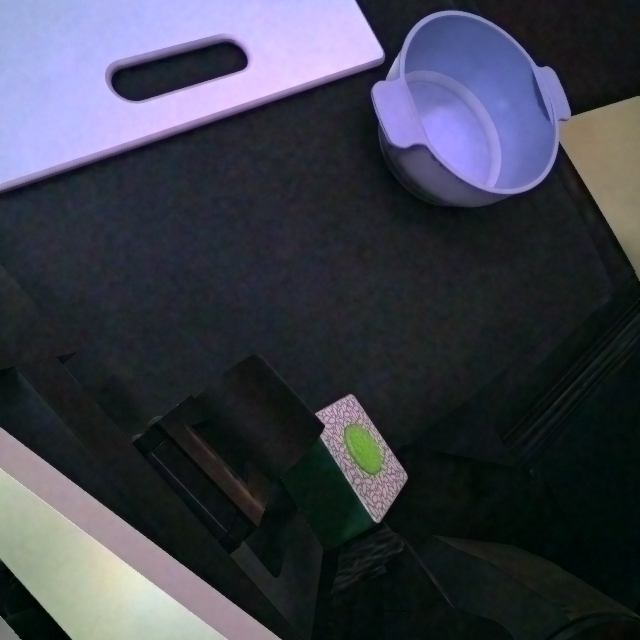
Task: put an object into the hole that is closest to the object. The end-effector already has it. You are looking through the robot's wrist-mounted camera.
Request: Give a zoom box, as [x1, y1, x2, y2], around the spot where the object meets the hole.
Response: [140, 310, 470, 640]
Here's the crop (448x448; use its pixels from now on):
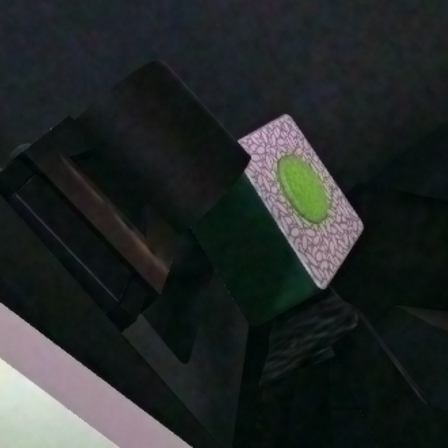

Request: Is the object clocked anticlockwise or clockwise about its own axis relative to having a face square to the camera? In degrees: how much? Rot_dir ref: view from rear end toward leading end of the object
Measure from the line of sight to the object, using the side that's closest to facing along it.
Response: 5 degrees anticlockwise

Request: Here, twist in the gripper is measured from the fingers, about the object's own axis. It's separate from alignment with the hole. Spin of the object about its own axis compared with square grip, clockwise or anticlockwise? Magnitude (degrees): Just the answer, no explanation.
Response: 16 degrees clockwise

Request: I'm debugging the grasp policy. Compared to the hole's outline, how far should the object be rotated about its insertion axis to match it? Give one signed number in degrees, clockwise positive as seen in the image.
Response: -18°

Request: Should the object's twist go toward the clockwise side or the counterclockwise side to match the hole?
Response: counterclockwise

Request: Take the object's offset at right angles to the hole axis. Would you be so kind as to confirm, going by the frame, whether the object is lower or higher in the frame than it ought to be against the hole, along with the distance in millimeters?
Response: Lower, 5.6 mm

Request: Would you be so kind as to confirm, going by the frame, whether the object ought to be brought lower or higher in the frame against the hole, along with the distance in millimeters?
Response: Higher, 5.6 mm

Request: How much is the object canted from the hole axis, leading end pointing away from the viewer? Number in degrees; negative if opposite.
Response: +11
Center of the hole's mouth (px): (159, 252)
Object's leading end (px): (242, 228)
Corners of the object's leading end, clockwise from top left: (165, 190), (236, 148), (307, 260), (251, 334)
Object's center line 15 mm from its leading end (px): (284, 201)
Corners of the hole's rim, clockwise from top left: (136, 159), (215, 261), (187, 371), (83, 240)
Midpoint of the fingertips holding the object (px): (245, 214)
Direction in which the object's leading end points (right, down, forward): [-0.71, 0.60, 0.37]
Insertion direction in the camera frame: [-0.80, 0.56, 0.21]
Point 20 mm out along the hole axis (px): (216, 217)
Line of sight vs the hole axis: 59 degrees
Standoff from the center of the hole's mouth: 25.0 mm
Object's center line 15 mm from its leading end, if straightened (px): (289, 200)
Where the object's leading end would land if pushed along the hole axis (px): (169, 272)
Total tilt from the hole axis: 11 degrees
